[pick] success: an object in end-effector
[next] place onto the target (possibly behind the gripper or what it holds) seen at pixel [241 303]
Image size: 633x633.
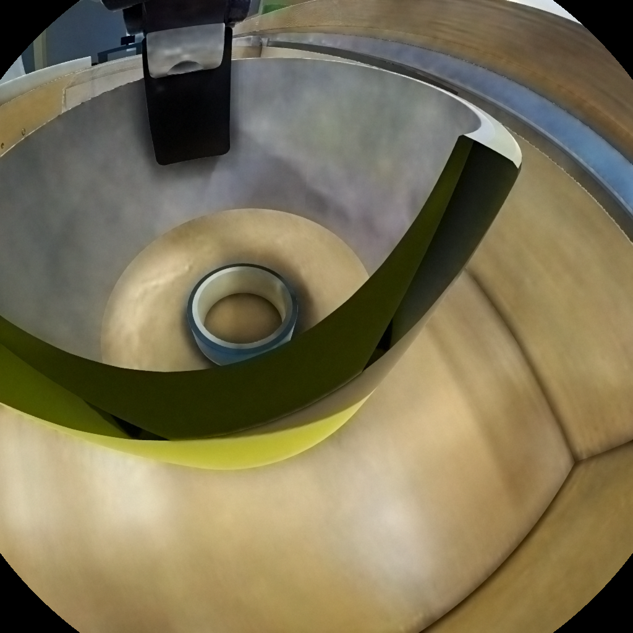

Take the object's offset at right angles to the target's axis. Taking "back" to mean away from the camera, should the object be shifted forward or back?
back
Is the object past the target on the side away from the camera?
No
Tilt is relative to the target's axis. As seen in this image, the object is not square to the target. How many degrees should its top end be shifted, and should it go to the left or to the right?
7.2 degrees, to the right
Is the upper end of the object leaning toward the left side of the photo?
Yes
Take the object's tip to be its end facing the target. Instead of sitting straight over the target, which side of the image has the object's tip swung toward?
Right
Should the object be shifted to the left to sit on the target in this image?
No
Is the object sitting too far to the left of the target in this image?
Yes
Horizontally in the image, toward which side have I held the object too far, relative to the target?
The left.
